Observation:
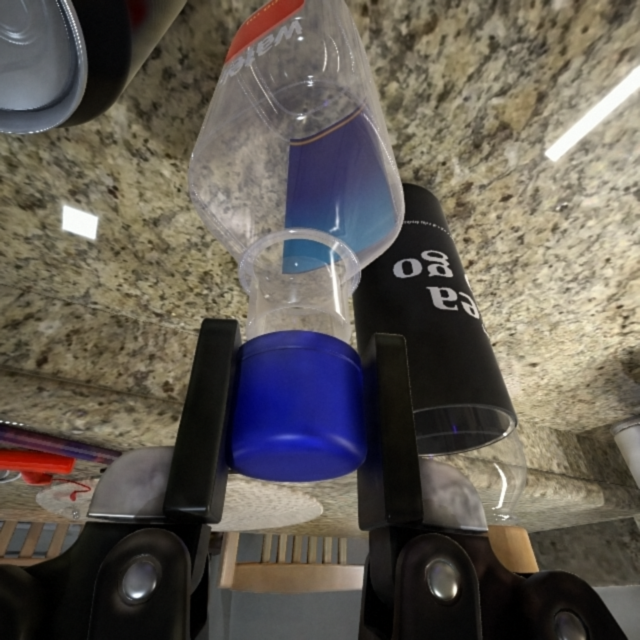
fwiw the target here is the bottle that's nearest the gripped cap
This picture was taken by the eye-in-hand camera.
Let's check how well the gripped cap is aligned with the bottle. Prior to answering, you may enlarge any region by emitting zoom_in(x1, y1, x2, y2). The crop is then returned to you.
zoom_in(160, 280, 400, 520)
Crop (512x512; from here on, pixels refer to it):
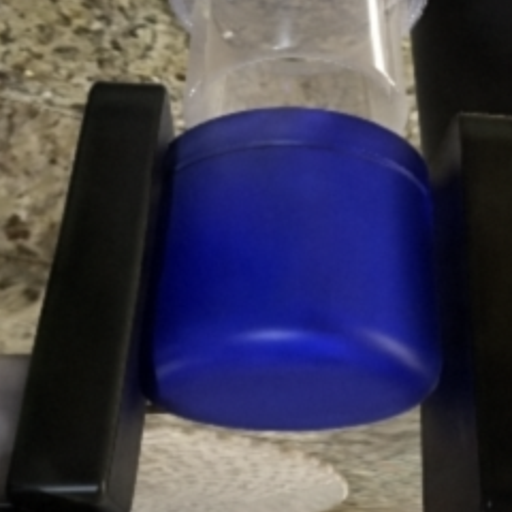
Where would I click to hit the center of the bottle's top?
(295, 118)
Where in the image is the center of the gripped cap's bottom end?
(292, 183)
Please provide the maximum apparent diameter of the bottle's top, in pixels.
226 px
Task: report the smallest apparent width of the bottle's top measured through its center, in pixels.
129 px
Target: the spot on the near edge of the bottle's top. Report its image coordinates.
(297, 45)
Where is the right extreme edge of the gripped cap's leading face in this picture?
(427, 186)
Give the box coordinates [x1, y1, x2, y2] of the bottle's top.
[182, 46, 408, 175]
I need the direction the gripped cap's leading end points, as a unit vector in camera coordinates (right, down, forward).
[-0.01, -0.80, 0.60]
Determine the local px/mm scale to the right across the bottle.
8.9
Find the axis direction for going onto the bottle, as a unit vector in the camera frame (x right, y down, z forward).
[-0.02, -0.80, 0.60]
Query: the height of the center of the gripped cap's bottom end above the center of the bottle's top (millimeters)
5.9 mm
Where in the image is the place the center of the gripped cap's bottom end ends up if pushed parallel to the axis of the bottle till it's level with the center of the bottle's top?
(293, 140)
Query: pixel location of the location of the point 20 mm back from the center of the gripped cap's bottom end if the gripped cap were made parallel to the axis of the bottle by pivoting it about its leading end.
(289, 363)
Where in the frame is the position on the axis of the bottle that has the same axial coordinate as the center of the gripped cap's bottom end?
(294, 163)
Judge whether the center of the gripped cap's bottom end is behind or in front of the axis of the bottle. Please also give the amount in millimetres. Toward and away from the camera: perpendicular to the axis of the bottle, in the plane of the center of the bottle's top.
Behind, 4.5 mm
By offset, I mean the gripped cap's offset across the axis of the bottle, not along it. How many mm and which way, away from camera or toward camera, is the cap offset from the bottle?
4.5 mm away from the camera.
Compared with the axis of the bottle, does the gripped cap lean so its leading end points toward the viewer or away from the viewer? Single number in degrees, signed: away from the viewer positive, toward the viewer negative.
0
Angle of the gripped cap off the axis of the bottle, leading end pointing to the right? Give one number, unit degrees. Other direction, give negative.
0
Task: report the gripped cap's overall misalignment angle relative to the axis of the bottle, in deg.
1 degree
